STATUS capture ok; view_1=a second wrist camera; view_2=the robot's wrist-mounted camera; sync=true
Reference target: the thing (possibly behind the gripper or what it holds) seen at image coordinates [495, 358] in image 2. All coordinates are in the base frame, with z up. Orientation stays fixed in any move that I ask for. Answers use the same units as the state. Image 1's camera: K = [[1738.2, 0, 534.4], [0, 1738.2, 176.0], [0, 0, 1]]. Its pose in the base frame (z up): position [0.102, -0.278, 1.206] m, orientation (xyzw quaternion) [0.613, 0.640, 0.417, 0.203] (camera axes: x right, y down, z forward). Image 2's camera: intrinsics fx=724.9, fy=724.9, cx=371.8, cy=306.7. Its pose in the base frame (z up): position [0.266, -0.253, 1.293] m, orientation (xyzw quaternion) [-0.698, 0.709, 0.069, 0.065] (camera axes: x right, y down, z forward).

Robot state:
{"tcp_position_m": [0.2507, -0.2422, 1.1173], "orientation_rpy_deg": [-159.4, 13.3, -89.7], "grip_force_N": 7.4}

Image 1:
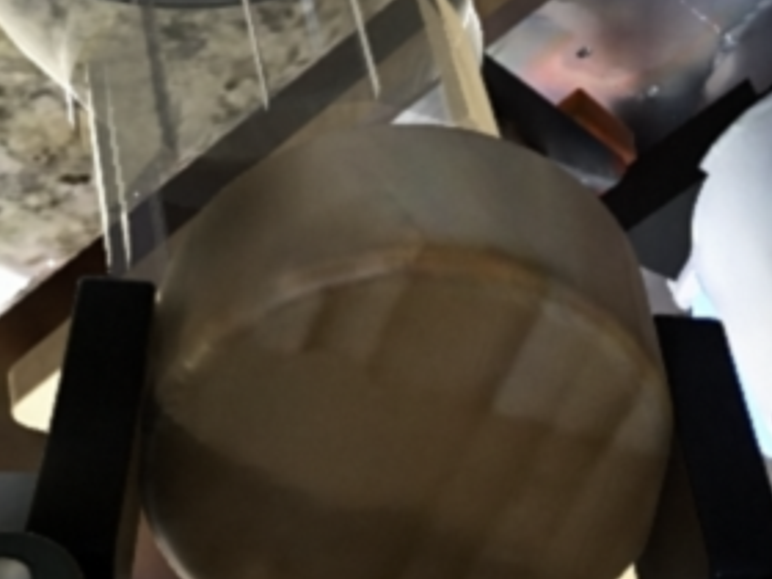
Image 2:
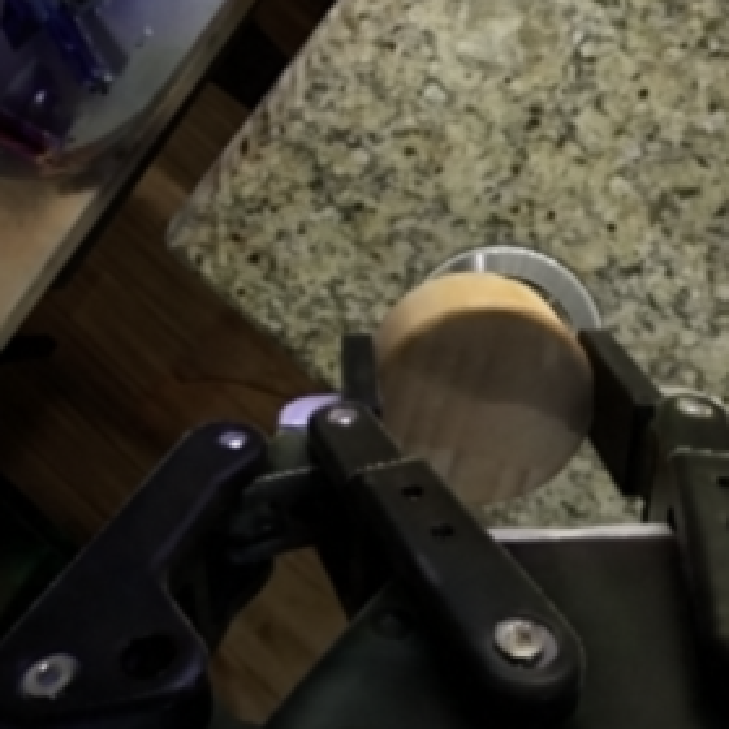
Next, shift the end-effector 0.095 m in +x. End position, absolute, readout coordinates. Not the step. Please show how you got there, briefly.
Now at [0.2507, -0.2422, 1.1173]
Move by [0.0950, 0.0000, 0.0000]
x: 0.2507 + 0.0950 = 0.3457
y: -0.2422 + 0.0000 = -0.2422
z: 1.1173 + 0.0000 = 1.1173
=> [0.3457, -0.2422, 1.1173]
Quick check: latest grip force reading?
7.4 N
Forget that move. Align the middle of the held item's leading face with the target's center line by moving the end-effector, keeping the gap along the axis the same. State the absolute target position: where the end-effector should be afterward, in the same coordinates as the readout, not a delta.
[0.2519, -0.2490, 1.1173]
